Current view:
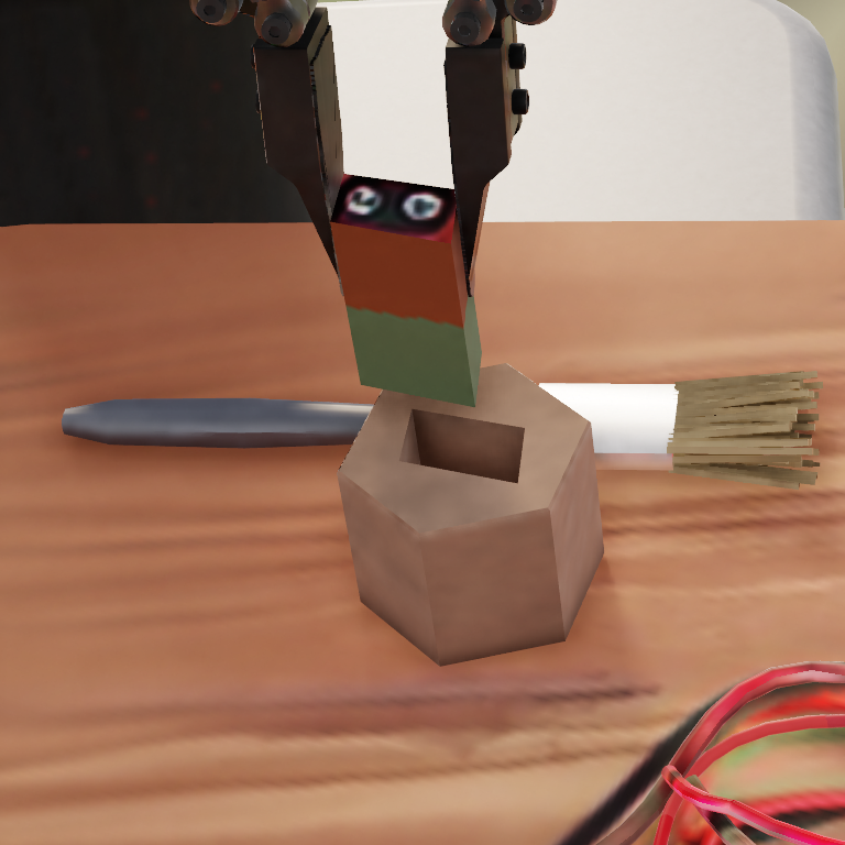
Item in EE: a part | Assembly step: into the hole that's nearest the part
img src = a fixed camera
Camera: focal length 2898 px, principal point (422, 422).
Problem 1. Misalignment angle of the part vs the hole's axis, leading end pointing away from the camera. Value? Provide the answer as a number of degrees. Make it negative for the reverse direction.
4
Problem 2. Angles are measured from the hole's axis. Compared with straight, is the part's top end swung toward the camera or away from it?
The top end is swung toward the camera.
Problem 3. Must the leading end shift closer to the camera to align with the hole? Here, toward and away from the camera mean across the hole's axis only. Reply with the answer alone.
yes
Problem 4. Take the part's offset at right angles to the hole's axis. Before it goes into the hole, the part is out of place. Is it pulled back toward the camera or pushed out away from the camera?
Pushed out
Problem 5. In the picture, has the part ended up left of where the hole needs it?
Yes
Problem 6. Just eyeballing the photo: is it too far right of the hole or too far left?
It's too far left.
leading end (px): (423, 370)
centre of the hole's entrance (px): (463, 445)
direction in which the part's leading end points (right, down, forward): [0.12, 0.69, 0.72]
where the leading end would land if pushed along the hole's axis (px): (428, 403)
